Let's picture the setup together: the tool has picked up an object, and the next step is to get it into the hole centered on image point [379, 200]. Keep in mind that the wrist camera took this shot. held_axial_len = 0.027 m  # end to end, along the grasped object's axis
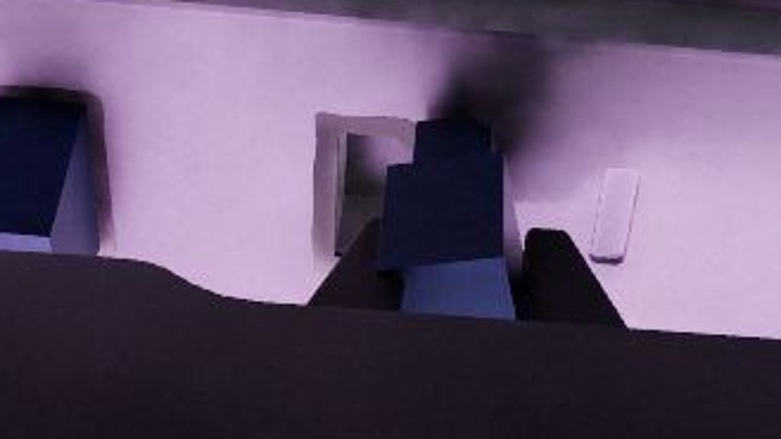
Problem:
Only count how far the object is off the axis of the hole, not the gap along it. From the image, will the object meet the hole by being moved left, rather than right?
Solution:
Yes
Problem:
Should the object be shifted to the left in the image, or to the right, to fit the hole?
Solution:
It should be shifted to the left.
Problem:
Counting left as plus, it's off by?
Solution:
-9.4 mm
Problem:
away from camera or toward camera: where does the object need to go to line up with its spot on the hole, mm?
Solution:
away from camera, 6.3 mm
